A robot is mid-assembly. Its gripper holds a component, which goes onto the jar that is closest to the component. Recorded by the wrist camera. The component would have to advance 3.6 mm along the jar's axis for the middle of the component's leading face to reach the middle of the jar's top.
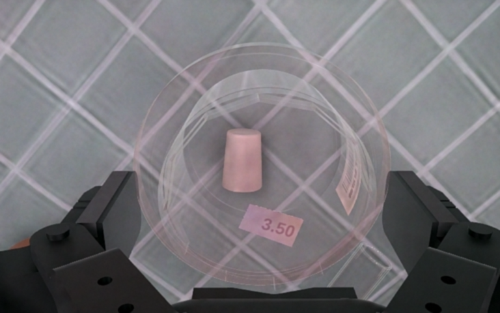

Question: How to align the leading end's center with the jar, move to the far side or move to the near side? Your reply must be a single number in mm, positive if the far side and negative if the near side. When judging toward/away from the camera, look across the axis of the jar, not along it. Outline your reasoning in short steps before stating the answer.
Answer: Leading end at (261, 166), jar at (267, 201)
Gap along the axis ≈ 3.6 mm
Pushed straight on, it lands at (260, 163)
Its miss has a component of 39.1 px to the near side
Scale that way ≈ 2.62 px/mm
Offset = 39.1 / 2.62 = 14.9 mm
Final answer: +14.9
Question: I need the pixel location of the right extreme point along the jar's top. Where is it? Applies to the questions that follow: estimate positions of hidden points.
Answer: (372, 191)
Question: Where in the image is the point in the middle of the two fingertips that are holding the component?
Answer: (261, 192)
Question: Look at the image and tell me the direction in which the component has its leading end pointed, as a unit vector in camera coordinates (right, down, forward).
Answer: [-0.01, -0.35, 0.94]
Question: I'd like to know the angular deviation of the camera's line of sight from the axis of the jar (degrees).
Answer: 25°
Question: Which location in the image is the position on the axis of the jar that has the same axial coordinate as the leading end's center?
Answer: (267, 206)
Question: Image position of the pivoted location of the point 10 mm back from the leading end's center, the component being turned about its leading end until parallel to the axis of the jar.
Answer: (262, 177)
